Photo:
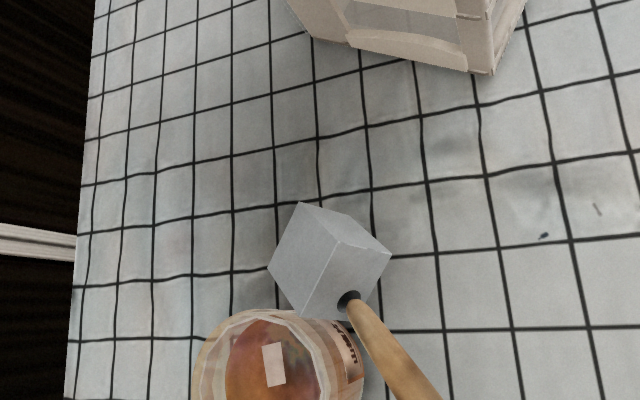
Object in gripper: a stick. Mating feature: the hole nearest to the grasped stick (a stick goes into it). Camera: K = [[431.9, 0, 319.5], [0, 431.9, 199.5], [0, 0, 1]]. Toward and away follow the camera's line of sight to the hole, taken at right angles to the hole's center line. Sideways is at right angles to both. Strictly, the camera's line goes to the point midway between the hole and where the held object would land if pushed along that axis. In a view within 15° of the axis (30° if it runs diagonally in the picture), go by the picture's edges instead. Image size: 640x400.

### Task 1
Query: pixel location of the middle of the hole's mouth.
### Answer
(349, 301)
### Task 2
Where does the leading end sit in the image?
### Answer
(352, 304)
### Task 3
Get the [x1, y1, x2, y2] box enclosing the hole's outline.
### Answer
[337, 290, 360, 313]
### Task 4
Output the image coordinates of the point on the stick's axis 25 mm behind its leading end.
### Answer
(373, 333)
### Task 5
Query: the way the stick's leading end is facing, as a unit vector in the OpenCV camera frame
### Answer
[-0.32, -0.34, 0.88]
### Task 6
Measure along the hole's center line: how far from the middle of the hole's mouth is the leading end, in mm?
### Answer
3.3 mm
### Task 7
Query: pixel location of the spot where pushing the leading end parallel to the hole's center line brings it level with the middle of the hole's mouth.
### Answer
(349, 300)
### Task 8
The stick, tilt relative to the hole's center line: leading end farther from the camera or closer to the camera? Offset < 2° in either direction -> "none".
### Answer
Farther
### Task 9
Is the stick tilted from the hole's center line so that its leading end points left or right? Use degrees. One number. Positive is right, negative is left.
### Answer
3
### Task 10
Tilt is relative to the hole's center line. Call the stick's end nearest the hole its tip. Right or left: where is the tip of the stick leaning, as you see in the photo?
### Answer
right
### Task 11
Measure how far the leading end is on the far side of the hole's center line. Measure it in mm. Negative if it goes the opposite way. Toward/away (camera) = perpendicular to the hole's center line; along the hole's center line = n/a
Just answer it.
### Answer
-0.6
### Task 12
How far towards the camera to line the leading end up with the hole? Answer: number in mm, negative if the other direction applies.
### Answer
-0.6
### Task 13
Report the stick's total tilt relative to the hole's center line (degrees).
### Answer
11
